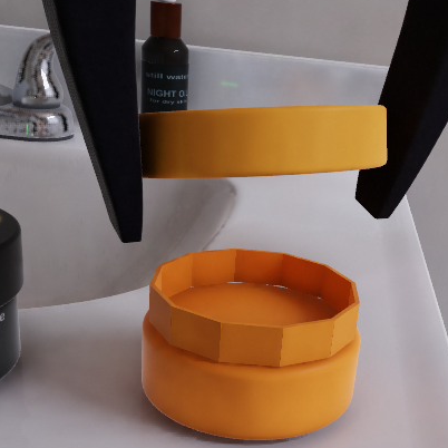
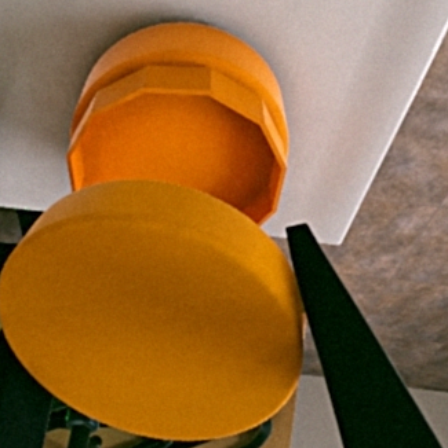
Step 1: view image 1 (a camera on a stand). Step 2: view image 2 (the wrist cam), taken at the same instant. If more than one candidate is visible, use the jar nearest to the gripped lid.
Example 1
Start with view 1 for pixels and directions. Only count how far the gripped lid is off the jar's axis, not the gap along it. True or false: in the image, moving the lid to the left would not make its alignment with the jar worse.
False
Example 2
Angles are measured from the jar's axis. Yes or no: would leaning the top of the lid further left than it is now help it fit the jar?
no
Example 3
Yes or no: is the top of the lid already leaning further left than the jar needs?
yes
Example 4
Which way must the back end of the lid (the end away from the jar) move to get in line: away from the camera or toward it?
Toward it
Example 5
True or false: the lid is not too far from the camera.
True
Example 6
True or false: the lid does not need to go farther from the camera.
False
